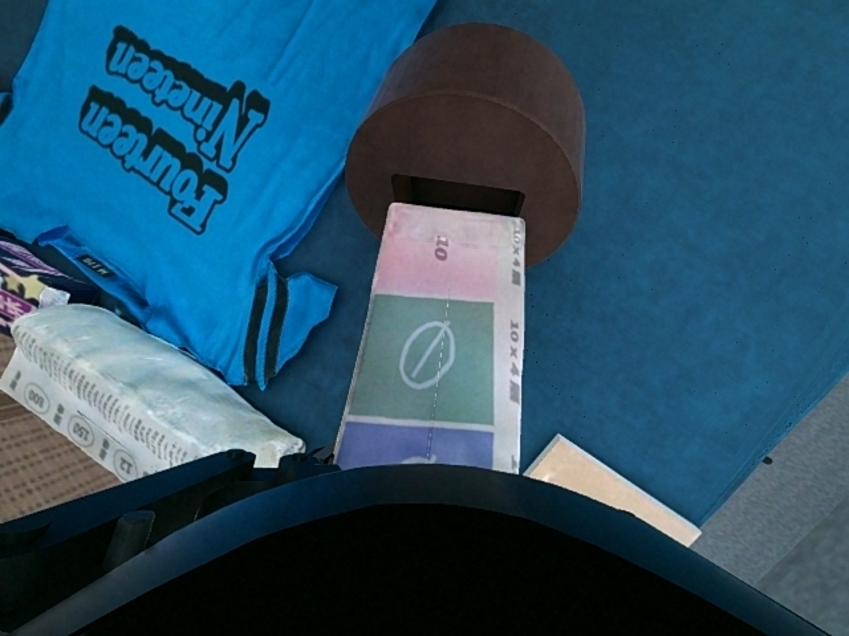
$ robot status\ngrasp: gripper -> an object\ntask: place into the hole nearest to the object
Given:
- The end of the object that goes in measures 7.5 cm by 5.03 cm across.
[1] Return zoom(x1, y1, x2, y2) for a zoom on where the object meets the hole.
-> zoom(220, 120, 640, 540)
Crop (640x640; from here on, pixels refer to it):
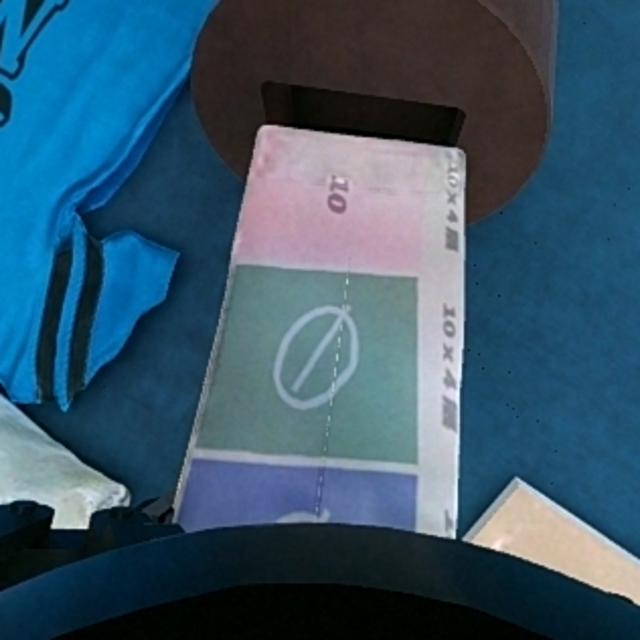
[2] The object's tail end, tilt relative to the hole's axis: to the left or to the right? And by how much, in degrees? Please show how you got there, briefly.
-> Leading end at [354, 174]
50 mm back along its center line: [341, 287]
If it were straight, that would be at [325, 284]
The difference has a component of 16.1 px to the right
At about 2.77 px/mm, that's 16.1 / 2.77 = 5.8 mm
Its tail end leans asin(5.8 / 50) = 7° that way, so its leading end points to the left
Answer: Right, 7 degrees
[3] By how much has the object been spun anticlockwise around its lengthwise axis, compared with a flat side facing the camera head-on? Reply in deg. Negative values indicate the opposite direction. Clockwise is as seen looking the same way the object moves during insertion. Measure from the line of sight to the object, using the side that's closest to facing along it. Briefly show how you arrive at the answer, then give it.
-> Across its leading end, its midline runs from [266, 162] to [443, 186]
Square to the camera, that would run from [266, 165] to [444, 183]
So it's rolled about 3° clockwise
Answer: -3
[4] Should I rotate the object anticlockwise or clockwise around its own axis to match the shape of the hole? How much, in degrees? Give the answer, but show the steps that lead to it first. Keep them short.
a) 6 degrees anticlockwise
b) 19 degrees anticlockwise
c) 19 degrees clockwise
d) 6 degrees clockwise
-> Across its leading end, its midline runs from [266, 162] to [443, 186]
Matched to the hole, that would run from [267, 168] to [445, 181]
So it's rolled about 6° clockwise
Answer: a
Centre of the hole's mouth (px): [356, 146]
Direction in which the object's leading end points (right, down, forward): [0.13, -0.92, 0.36]
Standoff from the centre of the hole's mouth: 13.4 mm
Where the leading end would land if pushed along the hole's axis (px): [361, 149]
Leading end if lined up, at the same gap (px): [349, 171]
